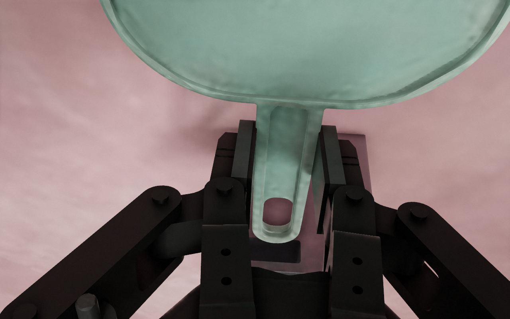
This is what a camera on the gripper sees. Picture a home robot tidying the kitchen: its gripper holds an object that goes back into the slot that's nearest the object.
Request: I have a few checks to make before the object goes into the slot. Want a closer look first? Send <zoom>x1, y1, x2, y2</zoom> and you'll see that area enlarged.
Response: <zoom>200, 139, 380, 319</zoom>
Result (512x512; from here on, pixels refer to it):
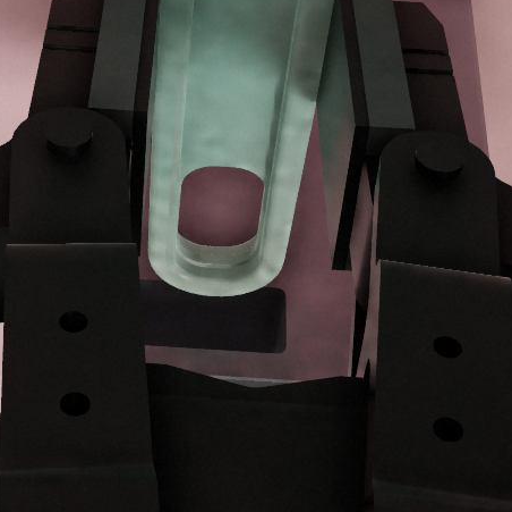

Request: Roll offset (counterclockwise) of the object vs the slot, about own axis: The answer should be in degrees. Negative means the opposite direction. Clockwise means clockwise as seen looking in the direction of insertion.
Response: -0.2

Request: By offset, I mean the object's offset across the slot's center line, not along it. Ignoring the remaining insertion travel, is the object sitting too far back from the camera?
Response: Yes.

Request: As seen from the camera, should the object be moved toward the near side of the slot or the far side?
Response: near

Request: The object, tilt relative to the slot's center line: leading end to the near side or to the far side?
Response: near side

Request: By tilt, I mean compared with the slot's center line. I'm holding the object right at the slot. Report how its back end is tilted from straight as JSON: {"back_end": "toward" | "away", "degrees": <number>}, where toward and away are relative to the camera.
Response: {"back_end": "away", "degrees": 6.8}
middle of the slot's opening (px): (206, 315)
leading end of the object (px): (211, 279)
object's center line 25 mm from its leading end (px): (223, 177)
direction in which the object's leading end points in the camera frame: [-0.04, 0.72, 0.70]
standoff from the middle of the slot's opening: 3.4 mm
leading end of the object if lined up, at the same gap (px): (207, 305)
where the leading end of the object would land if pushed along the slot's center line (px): (210, 290)
